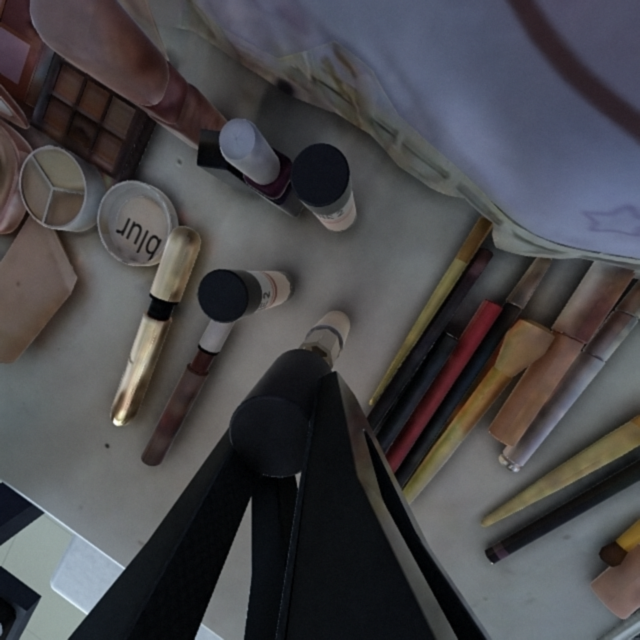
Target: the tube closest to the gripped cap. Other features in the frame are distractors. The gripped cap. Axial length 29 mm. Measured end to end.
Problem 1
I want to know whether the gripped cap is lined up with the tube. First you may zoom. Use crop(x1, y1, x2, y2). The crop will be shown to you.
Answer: crop(230, 290, 400, 460)
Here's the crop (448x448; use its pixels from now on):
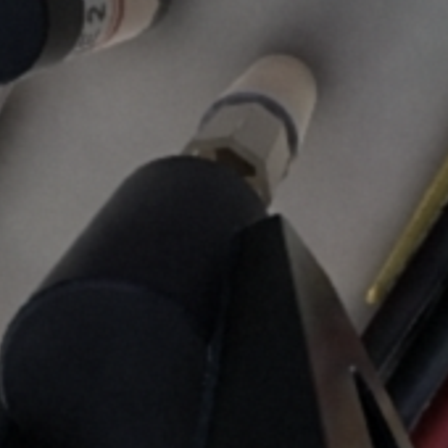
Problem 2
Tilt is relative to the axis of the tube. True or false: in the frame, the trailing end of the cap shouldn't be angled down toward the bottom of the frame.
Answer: True
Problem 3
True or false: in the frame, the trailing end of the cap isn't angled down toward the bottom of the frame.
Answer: False
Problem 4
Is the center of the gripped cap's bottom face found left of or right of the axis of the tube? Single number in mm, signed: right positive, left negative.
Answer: -0.1
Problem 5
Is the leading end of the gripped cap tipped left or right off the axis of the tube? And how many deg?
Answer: 0°
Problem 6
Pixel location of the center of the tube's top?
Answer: x=217, y=188
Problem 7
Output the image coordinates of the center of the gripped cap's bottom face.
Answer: x=189, y=233
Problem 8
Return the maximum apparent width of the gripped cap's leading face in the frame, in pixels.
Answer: 170 px
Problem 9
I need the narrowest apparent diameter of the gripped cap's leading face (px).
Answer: 153 px
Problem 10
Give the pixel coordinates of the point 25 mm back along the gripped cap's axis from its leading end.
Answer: x=126, y=362
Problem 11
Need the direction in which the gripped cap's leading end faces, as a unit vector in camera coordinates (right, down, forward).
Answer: [0.15, -0.23, 0.96]
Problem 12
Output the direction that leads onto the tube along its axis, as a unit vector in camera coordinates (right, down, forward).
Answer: [0.15, -0.15, 0.98]
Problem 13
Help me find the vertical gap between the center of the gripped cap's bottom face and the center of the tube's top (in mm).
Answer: 17.1 mm
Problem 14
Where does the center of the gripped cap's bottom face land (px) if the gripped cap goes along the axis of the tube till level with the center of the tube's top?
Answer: x=217, y=189
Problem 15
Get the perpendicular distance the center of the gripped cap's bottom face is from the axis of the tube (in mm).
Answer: 0.1 mm
